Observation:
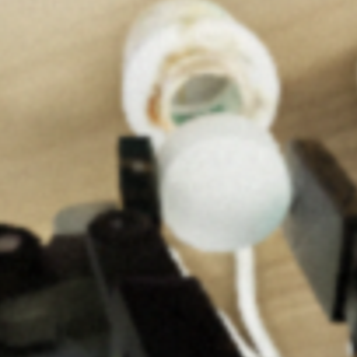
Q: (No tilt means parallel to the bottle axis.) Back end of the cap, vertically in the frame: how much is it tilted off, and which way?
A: 11°, down

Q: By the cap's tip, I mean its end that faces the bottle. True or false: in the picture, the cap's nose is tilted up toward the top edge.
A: True

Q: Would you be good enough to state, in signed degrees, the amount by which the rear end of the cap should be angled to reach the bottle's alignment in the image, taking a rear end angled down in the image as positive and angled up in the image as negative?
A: -11°

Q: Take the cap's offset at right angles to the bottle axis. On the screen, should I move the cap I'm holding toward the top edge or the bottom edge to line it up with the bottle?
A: top

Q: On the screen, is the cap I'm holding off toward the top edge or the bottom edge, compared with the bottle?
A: bottom
